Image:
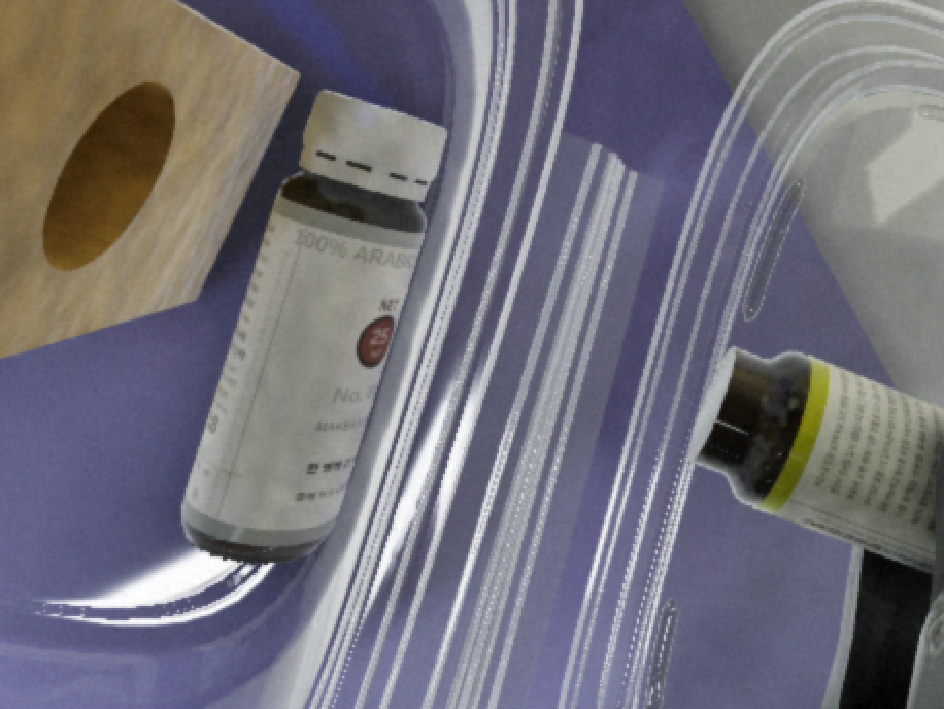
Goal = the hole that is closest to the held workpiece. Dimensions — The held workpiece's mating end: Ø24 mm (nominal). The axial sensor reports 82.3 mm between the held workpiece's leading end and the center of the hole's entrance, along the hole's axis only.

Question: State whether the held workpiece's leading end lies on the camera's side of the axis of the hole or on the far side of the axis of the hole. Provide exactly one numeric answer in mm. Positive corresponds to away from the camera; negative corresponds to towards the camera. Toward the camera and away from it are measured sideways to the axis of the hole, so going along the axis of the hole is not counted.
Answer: 5.0

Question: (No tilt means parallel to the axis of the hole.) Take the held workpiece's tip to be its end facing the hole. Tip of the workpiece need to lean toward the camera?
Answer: Yes

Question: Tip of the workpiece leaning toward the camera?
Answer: No
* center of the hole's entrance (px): (115, 175)
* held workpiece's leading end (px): (711, 403)
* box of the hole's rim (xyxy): [42, 81, 175, 271]
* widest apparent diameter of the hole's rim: 213 px
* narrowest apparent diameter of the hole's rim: 88 px
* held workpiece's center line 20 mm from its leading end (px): (831, 449)
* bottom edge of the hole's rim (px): (63, 271)
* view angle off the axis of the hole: 69°
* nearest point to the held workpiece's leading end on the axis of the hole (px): (720, 408)
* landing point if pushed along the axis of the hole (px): (132, 178)
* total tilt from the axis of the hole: 8°
